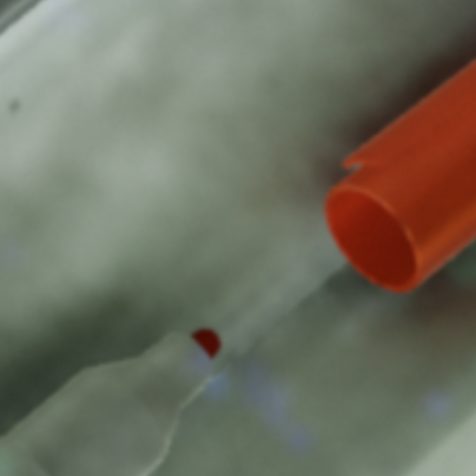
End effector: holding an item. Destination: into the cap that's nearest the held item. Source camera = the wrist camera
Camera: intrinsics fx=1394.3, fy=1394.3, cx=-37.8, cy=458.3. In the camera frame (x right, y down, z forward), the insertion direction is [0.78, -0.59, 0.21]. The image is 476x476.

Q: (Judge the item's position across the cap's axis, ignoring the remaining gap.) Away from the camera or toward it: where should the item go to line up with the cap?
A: Away from it
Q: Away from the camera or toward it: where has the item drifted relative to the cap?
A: Toward it
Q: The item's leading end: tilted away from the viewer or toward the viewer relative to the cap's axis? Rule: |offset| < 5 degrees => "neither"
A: Away
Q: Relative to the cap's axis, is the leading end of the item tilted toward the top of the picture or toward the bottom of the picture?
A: Up
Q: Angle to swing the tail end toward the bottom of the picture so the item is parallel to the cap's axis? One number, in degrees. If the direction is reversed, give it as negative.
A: -2.7
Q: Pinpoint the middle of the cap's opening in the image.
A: (372, 239)
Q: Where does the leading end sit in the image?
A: (214, 335)
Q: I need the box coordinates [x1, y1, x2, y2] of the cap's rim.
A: [330, 190, 416, 285]
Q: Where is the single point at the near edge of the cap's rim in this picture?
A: (397, 220)
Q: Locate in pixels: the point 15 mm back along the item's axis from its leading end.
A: (126, 411)
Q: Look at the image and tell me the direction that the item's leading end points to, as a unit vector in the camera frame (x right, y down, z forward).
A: [0.73, -0.61, 0.31]
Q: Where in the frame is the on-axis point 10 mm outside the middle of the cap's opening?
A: (313, 285)
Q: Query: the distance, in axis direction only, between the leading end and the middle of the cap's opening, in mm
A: 25.0 mm
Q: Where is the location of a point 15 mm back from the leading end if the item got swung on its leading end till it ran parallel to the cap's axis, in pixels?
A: (118, 410)
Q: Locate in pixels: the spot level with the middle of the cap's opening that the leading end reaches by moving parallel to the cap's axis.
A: (366, 217)
